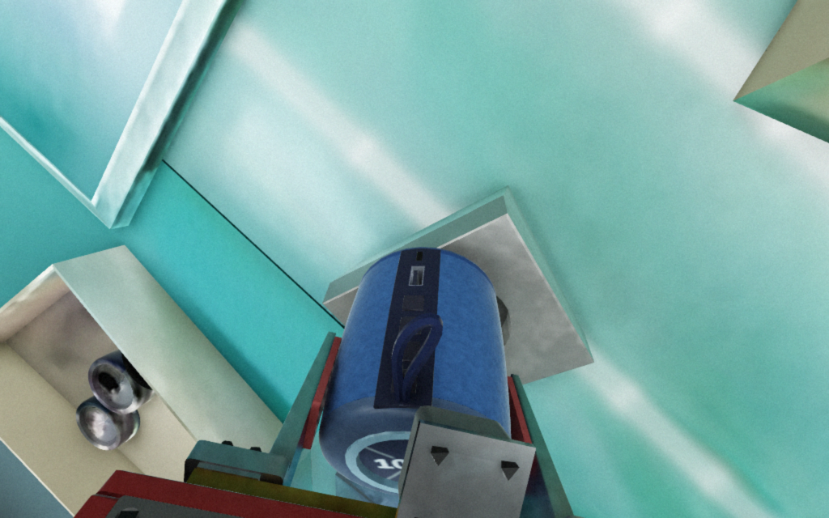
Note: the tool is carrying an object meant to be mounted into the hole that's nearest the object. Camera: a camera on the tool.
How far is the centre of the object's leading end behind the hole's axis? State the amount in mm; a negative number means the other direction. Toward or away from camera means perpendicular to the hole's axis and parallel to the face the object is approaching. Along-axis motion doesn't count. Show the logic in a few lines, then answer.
Leading end at (426, 299), hole at (446, 327)
Gap along the axis ≈ 8.0 mm
Pushed straight in, it lands at (427, 290)
Its miss has a component of 36.2 px toward the viewer
Scale that way ≈ 1.28 px/mm
Offset = 36.2 / 1.28 = 28.3 mm
Final answer: -28.3
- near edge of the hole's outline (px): (449, 277)
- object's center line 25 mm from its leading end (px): (423, 335)
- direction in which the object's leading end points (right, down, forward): [0.08, -0.63, 0.77]
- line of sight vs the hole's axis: 45°
